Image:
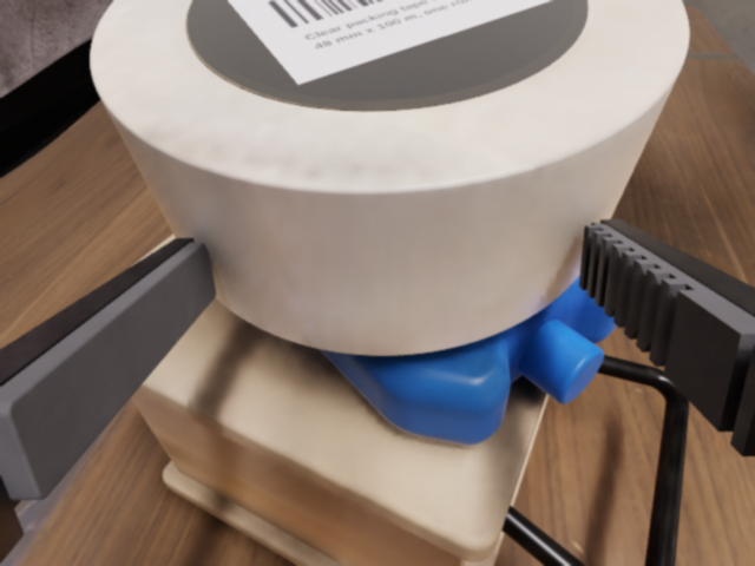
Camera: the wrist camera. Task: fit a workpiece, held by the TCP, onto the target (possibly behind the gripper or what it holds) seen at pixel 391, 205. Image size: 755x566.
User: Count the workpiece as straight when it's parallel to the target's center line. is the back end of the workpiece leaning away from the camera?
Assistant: no
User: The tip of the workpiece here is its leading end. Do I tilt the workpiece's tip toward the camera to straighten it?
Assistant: Yes.
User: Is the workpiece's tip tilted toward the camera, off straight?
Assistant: No.
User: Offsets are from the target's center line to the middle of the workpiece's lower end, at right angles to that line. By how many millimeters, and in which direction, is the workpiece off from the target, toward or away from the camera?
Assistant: 6 mm toward the camera
